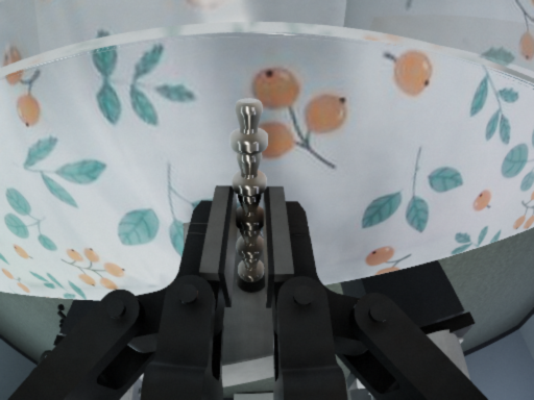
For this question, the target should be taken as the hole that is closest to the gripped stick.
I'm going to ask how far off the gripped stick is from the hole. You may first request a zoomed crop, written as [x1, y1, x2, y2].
[200, 190, 320, 310]
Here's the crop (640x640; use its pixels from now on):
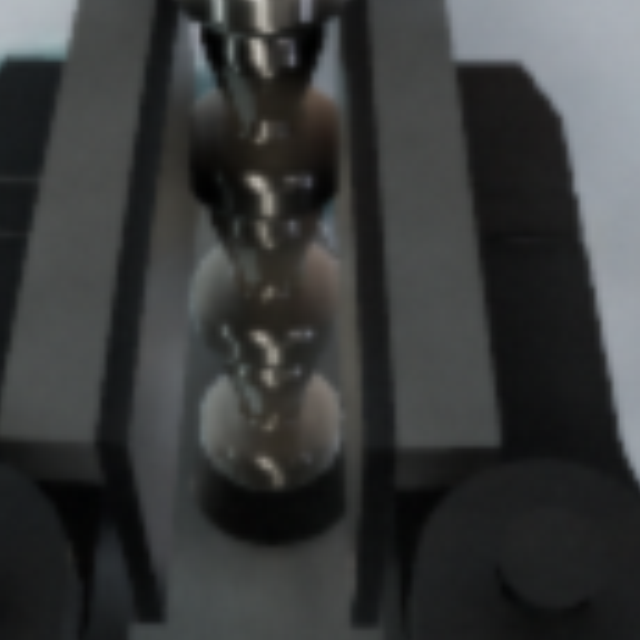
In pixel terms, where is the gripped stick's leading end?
(272, 444)
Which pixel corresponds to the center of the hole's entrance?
(274, 479)
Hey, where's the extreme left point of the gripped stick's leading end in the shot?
(204, 445)
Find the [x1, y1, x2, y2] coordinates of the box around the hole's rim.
[191, 417, 356, 545]
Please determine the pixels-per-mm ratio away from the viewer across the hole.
8.8
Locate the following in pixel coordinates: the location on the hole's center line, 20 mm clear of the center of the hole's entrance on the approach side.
(270, 326)
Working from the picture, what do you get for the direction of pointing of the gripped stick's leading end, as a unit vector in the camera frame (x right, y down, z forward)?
[-0.03, 0.81, 0.59]
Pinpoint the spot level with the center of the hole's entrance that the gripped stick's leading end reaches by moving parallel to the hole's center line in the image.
(272, 465)
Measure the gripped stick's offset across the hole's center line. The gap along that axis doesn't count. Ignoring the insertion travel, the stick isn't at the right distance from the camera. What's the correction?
Bring it closer to the camera.
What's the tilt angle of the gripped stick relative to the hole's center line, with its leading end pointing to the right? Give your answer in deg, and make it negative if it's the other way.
0
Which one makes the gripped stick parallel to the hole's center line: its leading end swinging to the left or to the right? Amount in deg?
0°
